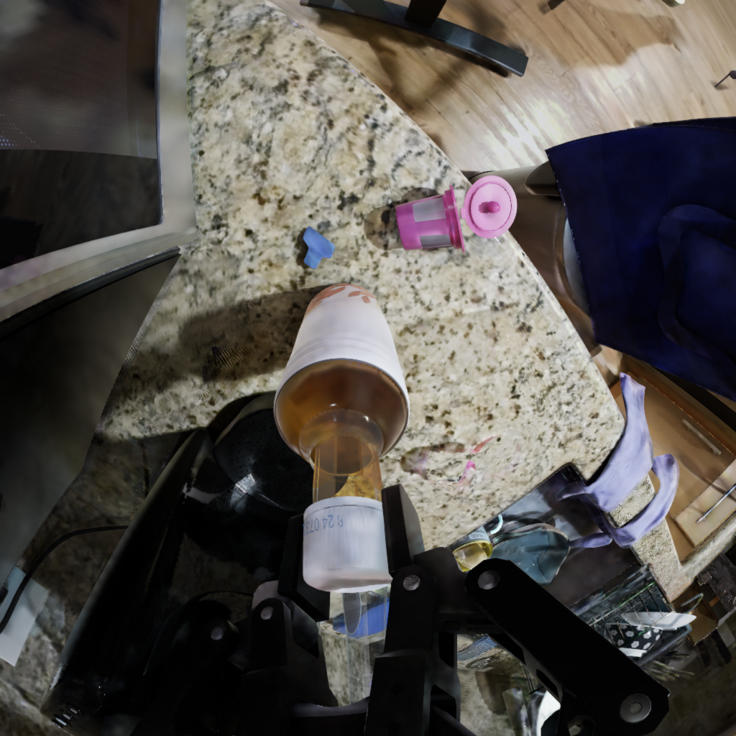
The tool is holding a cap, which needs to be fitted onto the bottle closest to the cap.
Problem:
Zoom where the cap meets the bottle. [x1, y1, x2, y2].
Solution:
[280, 450, 450, 620]
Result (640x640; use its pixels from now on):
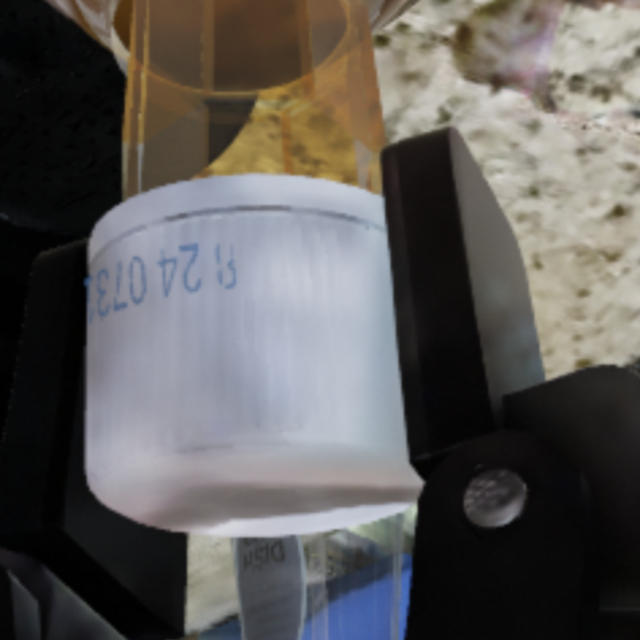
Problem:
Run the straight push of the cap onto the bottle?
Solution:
Not yet. Swing the cap's rear end 15 deg towards the camera, pivoting on its leading end. Move the cap 4.9 mm towards the camera. Then guide it straight on.
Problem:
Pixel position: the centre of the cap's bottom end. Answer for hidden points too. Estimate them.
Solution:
[253, 250]
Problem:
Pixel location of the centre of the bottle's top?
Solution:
[252, 183]
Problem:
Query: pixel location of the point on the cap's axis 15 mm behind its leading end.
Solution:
[260, 398]
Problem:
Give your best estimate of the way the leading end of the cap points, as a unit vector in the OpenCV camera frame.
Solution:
[-0.07, -0.65, 0.75]
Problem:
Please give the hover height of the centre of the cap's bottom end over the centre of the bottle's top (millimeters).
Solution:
4.1
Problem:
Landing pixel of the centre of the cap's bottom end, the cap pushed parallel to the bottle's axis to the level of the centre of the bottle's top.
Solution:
[253, 219]
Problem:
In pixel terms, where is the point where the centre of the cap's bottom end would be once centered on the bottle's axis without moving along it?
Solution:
[253, 215]
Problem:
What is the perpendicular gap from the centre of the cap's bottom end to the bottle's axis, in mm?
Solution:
4.9
